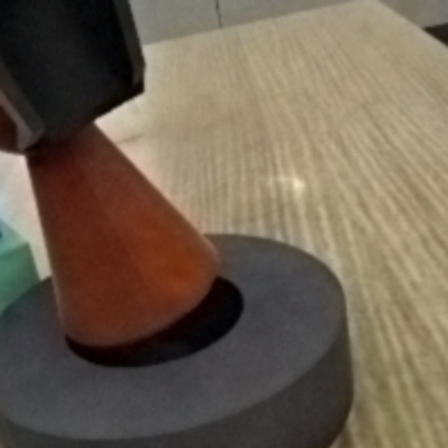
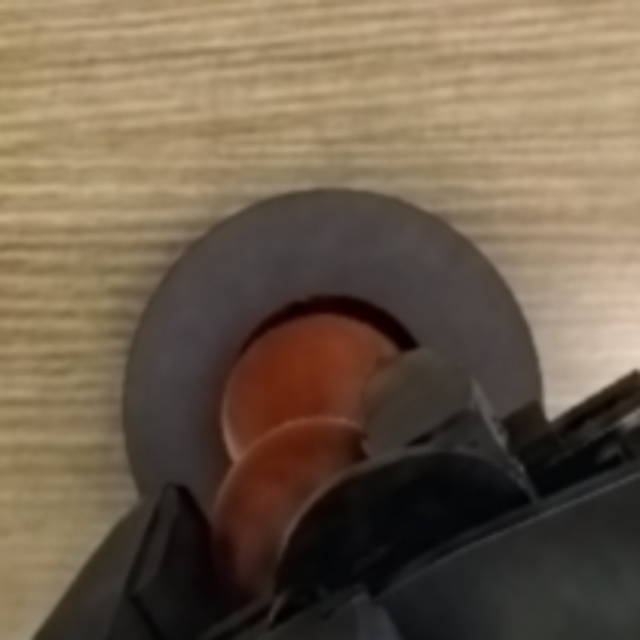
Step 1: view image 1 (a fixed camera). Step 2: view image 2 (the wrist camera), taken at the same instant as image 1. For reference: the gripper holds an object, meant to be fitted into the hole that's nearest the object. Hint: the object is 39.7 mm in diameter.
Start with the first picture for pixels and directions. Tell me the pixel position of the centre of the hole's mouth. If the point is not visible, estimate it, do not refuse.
(153,314)
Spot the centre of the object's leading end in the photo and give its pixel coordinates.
(140,292)
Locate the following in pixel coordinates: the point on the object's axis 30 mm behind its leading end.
(83,184)
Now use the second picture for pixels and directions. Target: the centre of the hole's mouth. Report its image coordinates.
(330,400)
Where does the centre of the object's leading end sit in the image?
(322,412)
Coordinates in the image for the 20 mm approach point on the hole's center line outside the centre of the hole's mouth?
(319,410)
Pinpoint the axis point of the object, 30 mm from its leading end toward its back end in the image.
(321,466)
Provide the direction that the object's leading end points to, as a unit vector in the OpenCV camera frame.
[-0.03, -0.01, 1.00]
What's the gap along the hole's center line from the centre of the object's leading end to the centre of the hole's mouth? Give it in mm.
5.9 mm
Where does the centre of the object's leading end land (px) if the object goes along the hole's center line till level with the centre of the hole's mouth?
(325,410)
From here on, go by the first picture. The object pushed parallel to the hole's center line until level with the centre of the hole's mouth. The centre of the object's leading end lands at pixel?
(145,313)
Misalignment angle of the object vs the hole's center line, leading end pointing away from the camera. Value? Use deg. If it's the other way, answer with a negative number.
3
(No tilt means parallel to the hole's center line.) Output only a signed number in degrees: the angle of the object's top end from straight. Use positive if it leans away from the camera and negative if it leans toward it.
-3
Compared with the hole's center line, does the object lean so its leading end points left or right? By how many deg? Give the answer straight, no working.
right, 13 degrees
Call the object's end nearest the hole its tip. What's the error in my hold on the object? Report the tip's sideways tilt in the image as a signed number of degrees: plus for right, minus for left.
13°
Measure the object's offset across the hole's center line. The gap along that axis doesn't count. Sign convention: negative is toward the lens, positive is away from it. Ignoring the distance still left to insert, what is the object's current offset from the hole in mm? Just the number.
1.2
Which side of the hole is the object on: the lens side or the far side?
the far side
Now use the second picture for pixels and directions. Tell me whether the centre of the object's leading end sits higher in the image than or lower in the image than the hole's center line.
lower
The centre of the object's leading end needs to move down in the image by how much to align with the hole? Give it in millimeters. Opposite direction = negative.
-1.8
